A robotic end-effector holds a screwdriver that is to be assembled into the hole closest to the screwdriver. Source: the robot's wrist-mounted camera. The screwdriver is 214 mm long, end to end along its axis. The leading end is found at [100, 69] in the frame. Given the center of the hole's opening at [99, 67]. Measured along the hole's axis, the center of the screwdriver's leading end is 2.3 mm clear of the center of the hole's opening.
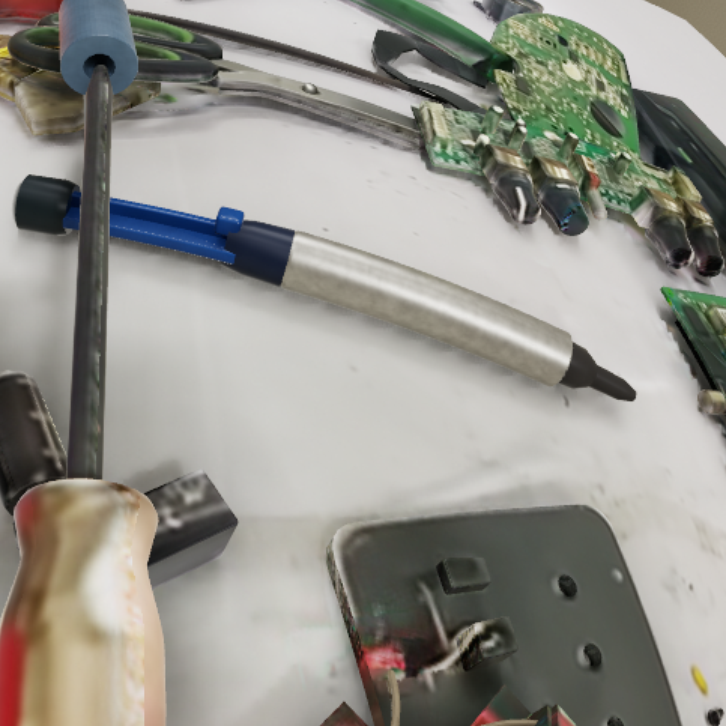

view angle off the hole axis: 26°
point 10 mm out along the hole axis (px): [101, 83]
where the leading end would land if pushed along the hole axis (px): [100, 65]
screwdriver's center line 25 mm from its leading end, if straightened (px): [105, 113]
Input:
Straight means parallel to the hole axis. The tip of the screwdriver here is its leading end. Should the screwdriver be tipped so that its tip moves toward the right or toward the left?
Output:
Its tip should move toward the left.
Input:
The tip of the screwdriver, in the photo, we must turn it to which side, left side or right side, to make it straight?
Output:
left
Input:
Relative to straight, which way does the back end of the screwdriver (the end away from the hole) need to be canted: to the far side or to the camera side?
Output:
Camera side
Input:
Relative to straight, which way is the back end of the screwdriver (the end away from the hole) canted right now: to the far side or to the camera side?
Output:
Far side
